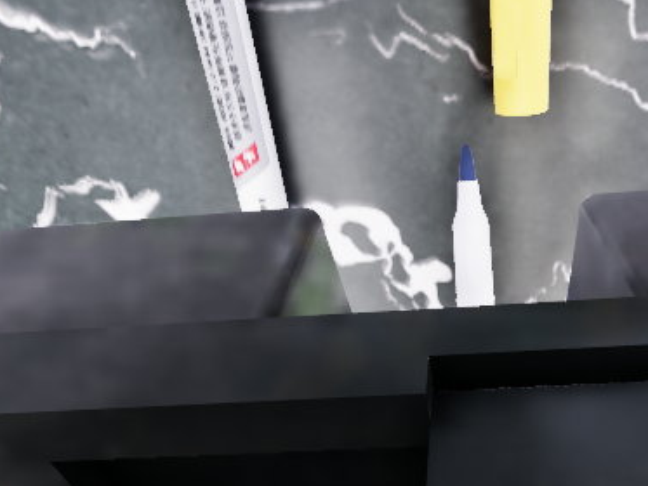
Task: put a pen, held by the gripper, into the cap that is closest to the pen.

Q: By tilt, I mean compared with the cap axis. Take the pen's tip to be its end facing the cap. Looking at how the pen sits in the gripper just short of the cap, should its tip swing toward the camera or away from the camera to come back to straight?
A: Its tip should swing 13° toward the camera.

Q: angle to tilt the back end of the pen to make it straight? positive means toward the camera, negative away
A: -13°

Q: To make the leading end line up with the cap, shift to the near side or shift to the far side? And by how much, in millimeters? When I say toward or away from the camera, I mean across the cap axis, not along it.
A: Far side, 1.3 mm

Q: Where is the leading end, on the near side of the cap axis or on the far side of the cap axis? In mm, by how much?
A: Near side, 1.3 mm

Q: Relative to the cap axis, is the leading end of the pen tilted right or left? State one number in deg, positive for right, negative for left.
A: -1

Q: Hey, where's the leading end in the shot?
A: (465, 144)

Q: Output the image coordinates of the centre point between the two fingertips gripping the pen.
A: (481, 386)

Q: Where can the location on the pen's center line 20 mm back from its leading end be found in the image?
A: (471, 238)

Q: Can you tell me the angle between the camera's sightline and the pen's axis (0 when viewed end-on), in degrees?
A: 89 degrees

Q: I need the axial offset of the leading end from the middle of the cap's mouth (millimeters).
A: 5.8 mm

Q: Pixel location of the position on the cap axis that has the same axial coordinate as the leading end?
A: (521, 139)

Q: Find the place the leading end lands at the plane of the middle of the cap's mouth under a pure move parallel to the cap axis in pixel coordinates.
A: (464, 115)
